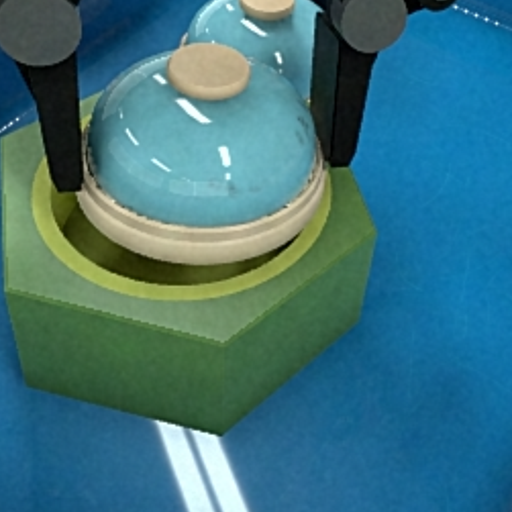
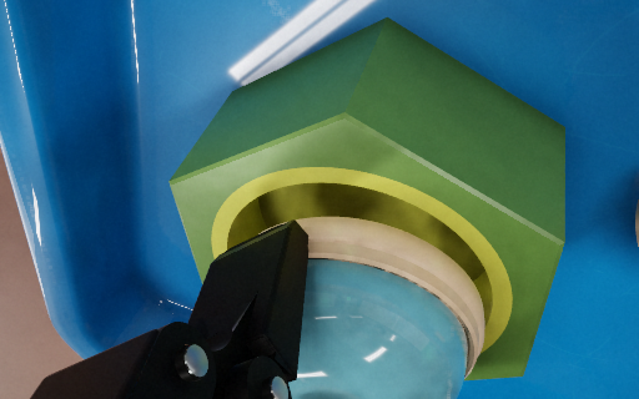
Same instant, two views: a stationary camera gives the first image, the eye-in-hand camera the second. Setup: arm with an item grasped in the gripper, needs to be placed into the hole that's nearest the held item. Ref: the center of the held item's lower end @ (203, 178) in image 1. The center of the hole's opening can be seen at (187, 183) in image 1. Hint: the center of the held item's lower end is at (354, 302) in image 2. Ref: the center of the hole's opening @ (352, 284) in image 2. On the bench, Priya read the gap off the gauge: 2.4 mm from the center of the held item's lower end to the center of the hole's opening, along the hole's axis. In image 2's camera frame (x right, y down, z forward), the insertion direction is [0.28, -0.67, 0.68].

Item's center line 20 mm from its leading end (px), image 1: (206, 122)
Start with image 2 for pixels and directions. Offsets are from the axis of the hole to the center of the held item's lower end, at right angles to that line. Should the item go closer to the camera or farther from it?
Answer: Closer
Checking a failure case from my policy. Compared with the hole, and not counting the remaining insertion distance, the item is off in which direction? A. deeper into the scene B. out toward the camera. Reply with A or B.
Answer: A
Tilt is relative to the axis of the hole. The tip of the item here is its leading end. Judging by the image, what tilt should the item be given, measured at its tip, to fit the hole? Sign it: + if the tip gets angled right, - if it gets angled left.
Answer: 4°
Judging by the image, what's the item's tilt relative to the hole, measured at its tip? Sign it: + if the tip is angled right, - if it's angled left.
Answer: -4°
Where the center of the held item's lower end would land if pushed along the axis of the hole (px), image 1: (202, 184)
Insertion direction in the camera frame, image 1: [-0.17, 0.74, 0.66]
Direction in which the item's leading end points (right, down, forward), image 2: [0.22, -0.69, 0.69]
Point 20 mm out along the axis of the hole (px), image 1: (187, 130)
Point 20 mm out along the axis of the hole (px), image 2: (332, 348)
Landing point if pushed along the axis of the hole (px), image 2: (356, 295)
